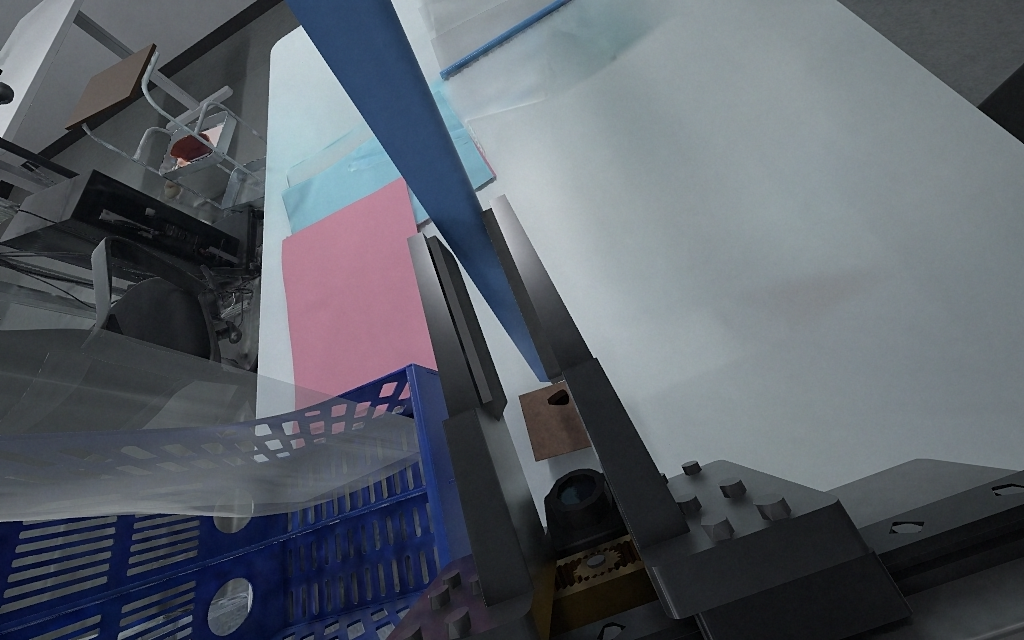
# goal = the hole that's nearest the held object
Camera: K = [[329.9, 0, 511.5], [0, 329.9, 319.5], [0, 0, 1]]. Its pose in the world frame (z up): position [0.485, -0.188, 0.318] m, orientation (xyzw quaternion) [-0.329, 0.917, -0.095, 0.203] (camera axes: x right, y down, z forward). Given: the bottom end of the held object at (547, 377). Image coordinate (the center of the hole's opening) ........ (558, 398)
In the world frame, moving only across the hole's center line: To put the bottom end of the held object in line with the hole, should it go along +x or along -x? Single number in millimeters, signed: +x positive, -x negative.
-10.1

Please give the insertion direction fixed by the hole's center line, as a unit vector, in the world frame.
[0.00, 0.00, -1.00]

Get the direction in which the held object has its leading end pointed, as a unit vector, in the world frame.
[0.01, 0.12, -0.99]

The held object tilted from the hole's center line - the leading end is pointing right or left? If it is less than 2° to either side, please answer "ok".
Left

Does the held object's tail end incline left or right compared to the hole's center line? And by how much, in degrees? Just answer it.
Right, 5°

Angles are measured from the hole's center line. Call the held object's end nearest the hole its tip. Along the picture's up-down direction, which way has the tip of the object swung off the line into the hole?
Downward

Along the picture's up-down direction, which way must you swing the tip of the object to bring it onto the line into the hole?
Upward

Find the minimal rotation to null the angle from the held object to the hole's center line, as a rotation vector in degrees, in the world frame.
[-7, 1, 0]

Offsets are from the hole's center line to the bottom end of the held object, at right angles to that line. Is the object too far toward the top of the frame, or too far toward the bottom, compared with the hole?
Too far toward the top
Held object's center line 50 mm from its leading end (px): (537, 359)
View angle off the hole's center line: 12°

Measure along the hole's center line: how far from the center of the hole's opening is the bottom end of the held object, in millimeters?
Unclear when looking along the axis: probably 12 to 41 mm. A look from the side would help.
